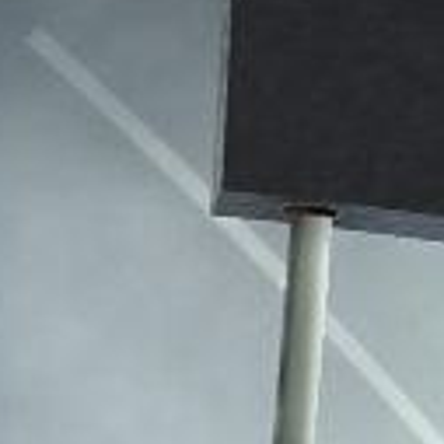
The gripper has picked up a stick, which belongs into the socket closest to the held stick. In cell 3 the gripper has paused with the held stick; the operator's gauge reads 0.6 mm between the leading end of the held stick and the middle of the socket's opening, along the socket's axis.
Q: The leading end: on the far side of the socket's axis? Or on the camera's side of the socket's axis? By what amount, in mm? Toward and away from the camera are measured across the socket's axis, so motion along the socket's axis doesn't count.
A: Can't tell exactly from this view: probably between 7.0 mm to the camera's side and 3.0 mm to the far side. I'd look again from closer, or from another side.

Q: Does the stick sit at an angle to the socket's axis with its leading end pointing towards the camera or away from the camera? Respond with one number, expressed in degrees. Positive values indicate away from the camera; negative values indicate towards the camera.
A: -14

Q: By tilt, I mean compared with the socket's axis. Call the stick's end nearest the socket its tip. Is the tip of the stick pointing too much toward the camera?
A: Yes

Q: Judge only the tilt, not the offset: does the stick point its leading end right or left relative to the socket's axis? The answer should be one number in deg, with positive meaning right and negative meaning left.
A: 1

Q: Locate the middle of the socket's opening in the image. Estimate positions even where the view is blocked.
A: [310, 211]

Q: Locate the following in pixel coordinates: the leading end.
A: [311, 213]

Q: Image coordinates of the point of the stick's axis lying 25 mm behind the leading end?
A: [297, 387]

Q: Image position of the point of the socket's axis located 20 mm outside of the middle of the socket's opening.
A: [301, 351]

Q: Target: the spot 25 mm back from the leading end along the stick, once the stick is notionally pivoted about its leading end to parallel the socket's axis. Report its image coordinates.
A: [300, 390]

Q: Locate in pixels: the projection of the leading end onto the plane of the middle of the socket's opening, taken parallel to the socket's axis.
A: [311, 209]

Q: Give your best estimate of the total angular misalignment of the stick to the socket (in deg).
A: 14°
